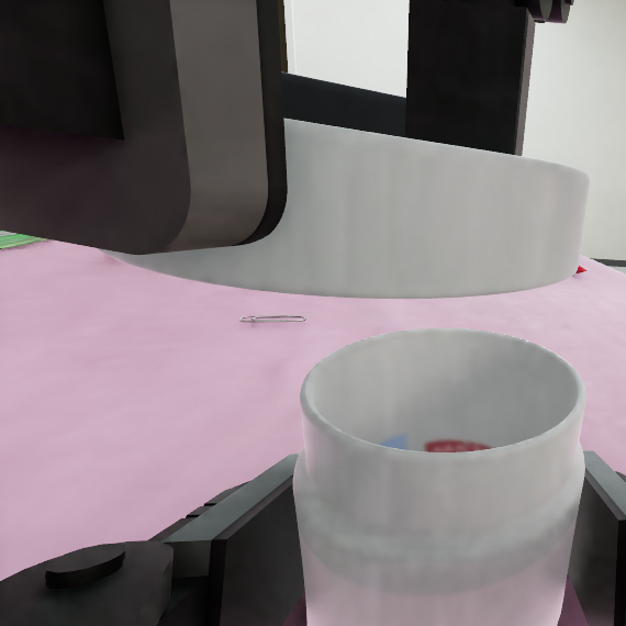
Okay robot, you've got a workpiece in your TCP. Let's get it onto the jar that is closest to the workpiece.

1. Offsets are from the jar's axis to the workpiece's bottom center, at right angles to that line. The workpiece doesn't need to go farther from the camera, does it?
Yes, it does.
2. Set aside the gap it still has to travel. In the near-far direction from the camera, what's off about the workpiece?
It's too near the camera.
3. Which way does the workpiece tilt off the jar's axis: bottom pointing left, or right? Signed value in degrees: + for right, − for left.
-0.7
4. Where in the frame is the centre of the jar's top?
(453,373)
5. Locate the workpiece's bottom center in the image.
(384,246)
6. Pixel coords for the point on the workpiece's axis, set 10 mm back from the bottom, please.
(385,171)
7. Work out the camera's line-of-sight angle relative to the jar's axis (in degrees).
63.9°
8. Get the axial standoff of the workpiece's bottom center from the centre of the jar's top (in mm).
21.5 mm
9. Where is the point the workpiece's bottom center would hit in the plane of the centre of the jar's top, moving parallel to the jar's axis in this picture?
(384,384)
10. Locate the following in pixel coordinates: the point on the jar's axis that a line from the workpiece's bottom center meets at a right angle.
(460,248)
